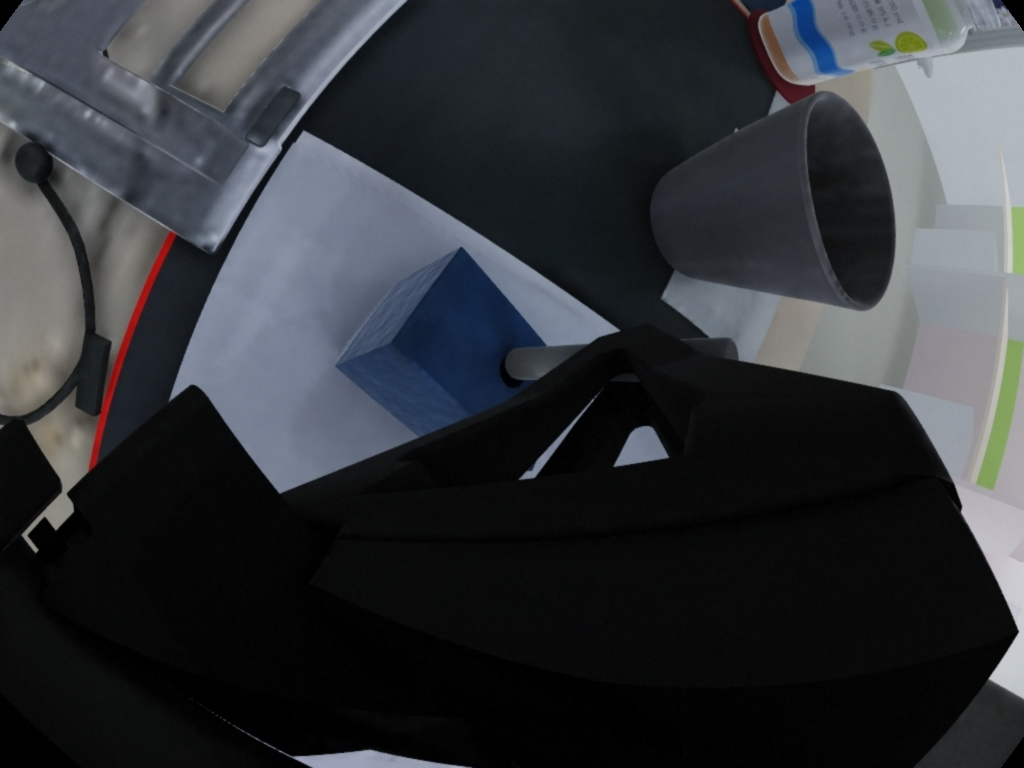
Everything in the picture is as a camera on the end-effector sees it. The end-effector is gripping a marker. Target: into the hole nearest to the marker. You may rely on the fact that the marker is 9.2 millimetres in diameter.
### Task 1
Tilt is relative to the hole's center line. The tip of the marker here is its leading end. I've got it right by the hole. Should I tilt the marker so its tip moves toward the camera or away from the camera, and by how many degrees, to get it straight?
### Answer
Tip toward the camera, 7°

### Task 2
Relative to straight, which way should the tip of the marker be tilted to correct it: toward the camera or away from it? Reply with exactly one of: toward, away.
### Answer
toward

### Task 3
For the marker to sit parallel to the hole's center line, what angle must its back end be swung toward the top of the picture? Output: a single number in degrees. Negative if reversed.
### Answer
7

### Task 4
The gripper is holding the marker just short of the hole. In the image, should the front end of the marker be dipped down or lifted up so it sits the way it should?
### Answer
down
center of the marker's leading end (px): (515, 363)
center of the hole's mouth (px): (512, 371)
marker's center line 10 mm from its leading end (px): (539, 363)
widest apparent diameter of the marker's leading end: 31 px
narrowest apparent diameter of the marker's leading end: 23 px
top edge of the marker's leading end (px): (513, 348)
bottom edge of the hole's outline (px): (515, 388)
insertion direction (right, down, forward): [-0.71, 0.12, 0.69]
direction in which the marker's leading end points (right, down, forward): [-0.65, -0.02, 0.76]
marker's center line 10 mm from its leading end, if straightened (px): (541, 358)
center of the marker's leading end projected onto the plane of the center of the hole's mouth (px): (513, 364)
